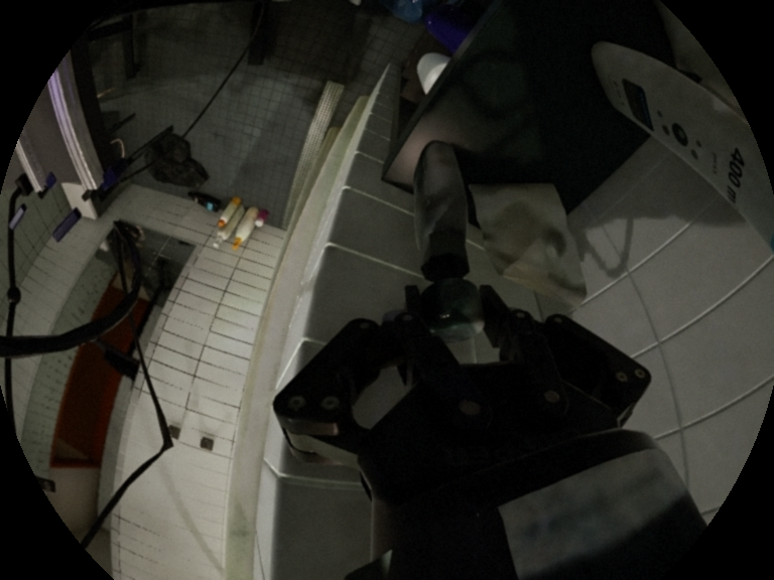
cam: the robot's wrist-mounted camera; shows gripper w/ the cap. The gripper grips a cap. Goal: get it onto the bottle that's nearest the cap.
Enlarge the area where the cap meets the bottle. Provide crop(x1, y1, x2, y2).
crop(360, 210, 500, 350)
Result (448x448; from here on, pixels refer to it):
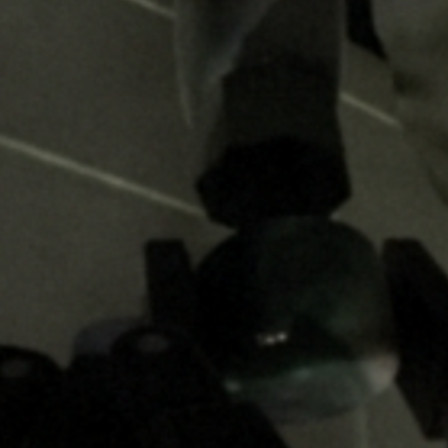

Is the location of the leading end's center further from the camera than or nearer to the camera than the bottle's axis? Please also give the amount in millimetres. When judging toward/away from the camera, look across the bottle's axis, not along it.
4.1 mm further

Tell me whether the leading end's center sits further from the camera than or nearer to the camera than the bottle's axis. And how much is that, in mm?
4.1 mm further

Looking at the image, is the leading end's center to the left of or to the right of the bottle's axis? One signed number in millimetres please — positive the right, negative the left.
0.2

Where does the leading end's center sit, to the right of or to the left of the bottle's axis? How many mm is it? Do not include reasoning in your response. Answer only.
0.2 mm right

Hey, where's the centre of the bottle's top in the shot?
[275, 190]

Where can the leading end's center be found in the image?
[285, 272]

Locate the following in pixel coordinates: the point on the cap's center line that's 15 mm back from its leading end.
[296, 342]

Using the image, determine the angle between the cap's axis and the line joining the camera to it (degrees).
55.6

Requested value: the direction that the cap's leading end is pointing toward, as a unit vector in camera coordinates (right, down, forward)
[0.00, -0.80, 0.60]

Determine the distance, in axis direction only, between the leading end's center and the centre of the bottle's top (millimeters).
16.7

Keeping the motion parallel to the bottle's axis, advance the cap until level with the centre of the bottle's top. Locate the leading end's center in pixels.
[278, 203]
